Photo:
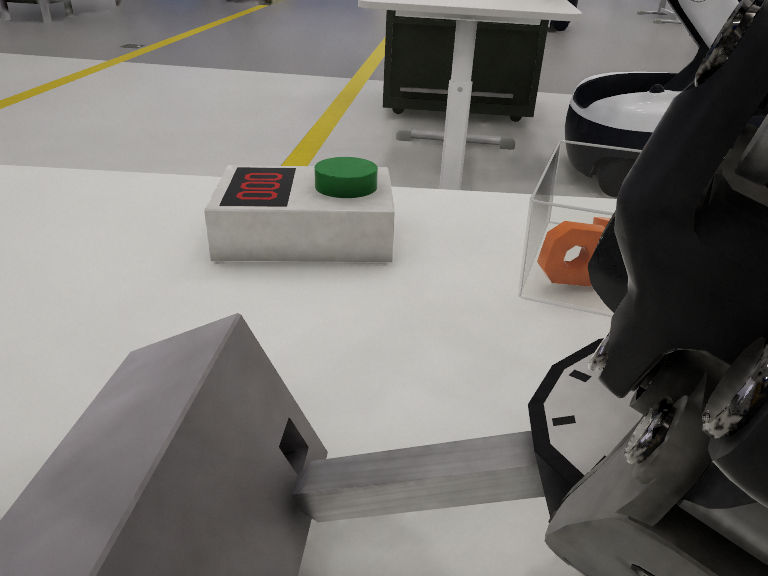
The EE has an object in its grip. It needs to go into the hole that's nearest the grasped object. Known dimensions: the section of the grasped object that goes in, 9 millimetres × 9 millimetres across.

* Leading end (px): (297, 493)
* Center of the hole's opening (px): (294, 447)
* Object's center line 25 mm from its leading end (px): (412, 478)
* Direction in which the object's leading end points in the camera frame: [-0.95, 0.19, 0.23]
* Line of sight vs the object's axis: 67°
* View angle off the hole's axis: 62°

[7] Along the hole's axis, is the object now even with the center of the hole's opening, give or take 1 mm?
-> Yes
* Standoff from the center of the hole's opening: 0 mm
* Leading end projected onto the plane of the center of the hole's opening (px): (295, 494)

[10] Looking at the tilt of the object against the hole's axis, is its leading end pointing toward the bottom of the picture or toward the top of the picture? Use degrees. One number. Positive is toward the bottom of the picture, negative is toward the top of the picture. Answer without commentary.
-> -7

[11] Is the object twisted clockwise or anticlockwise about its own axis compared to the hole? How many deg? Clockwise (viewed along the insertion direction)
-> 3° anticlockwise

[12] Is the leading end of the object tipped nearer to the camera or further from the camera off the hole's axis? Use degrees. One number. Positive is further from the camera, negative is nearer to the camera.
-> -4

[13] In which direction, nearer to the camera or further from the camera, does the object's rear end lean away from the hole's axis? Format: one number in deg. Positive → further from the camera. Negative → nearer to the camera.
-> 4

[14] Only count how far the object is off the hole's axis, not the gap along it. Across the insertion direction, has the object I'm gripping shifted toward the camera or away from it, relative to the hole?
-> It has shifted toward the camera.

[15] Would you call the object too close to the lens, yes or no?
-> Yes
